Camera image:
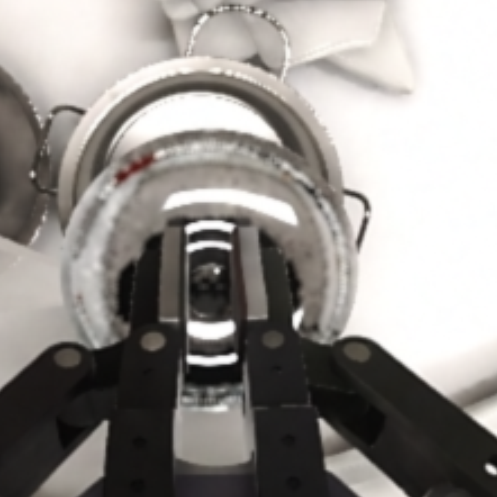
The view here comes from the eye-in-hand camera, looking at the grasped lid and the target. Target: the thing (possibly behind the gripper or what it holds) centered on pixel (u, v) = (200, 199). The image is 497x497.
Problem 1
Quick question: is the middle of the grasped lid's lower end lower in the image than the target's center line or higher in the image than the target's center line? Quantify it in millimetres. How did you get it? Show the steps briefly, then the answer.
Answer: Leading end at (209, 277), target at (200, 199)
Gap along the axis ≈ 15.0 mm
Pushed straight on, it lands at (208, 267)
Its miss has a component of 67.2 px down in the image
Scale that way ≈ 2.91 px/mm
Offset = 67.2 / 2.91 = 23.1 mm
Answer: Lower, 23.1 mm

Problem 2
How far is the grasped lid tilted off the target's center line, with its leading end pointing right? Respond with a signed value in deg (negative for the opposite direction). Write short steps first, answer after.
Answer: Leading end at (209, 277)
10 mm back along its center line: (210, 285)
If it were straight, that would be at (210, 285)
The difference has a component of 0.1 px right
At about 3.4 px/mm, that's 0.1 / 3.4 = 0.0 mm
Its rear end leans asin(0.0 / 10) = 0° that way
Answer: 0
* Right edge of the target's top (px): (344, 196)
